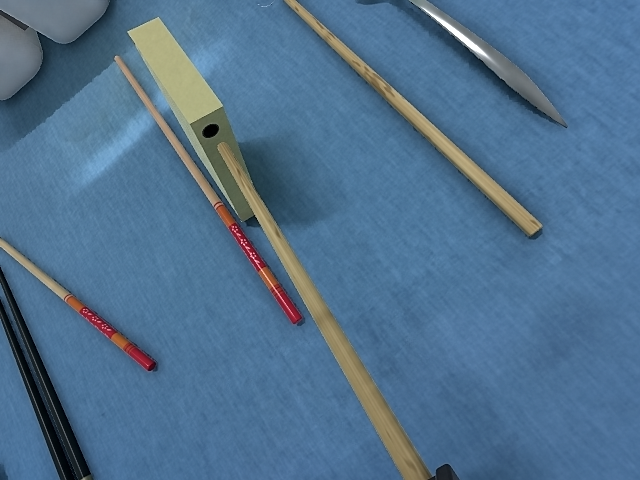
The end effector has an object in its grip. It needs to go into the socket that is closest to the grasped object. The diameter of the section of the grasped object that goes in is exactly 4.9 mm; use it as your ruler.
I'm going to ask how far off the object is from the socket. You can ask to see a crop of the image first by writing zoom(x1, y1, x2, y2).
zoom(170, 100, 270, 200)
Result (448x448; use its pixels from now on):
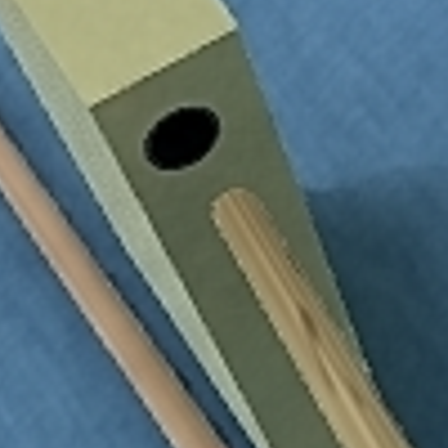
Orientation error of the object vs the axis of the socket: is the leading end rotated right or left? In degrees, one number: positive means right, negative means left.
3
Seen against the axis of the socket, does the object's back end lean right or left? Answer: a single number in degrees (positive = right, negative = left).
-3
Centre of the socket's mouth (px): (182,138)
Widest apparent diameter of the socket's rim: 69 px
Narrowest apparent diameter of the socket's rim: 47 px
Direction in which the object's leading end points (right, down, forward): [-0.51, -0.79, 0.34]
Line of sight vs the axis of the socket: 50°
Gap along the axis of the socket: 8 mm
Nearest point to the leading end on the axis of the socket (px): (226,202)
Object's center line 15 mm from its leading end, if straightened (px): (320,330)
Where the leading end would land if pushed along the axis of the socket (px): (187,138)
